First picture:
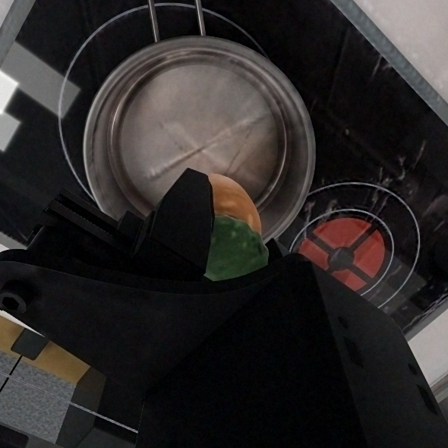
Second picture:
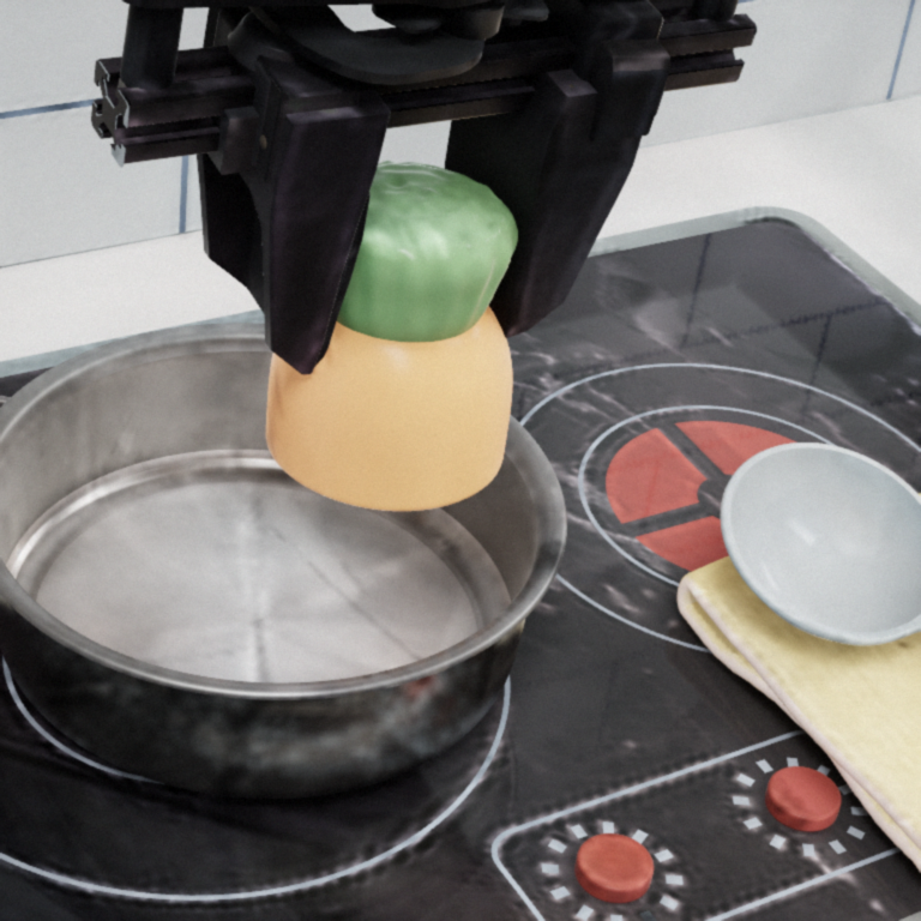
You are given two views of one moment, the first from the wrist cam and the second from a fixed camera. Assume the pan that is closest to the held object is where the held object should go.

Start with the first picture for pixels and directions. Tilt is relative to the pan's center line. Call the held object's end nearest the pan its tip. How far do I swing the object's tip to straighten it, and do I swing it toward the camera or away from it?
2°, toward the camera
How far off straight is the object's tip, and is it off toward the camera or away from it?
2°, away from the camera
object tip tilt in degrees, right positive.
-4
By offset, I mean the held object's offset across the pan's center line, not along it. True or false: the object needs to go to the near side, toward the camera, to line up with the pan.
True
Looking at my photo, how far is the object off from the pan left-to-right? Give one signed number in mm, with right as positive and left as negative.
+2.9 mm
